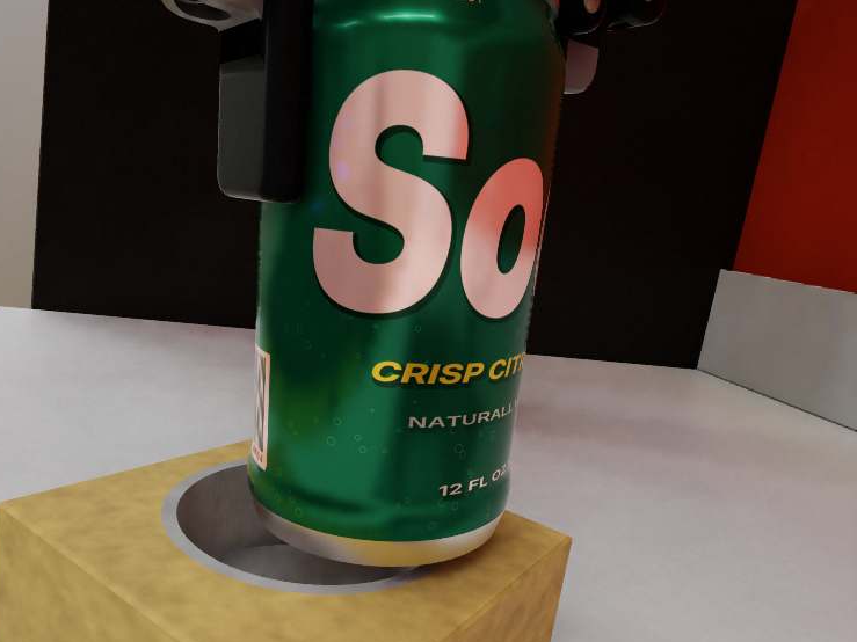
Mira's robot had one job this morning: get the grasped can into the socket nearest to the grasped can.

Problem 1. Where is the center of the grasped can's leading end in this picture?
(377, 504)

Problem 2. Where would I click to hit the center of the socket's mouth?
(313, 512)

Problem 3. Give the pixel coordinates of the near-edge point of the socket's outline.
(295, 583)

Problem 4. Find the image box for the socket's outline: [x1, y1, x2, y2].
[176, 461, 440, 584]

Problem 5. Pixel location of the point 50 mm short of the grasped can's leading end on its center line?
(397, 271)

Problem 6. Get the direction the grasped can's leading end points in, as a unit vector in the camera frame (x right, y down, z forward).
[-0.09, 0.98, 0.19]

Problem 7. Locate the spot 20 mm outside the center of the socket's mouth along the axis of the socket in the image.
(325, 423)

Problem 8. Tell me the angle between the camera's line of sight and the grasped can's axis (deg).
65°

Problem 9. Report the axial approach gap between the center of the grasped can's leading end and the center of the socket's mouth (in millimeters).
4 mm

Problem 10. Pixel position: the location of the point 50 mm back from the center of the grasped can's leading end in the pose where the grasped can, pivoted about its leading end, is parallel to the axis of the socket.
(413, 273)

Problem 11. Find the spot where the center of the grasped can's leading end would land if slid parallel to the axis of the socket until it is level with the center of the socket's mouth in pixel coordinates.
(374, 521)

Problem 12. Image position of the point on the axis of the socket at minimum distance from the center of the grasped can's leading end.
(315, 494)

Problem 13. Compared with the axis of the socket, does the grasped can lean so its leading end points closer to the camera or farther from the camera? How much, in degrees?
0°

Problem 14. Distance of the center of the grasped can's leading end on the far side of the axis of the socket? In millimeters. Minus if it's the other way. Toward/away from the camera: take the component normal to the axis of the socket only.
-1

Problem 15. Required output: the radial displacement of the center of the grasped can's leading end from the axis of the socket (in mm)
13 mm
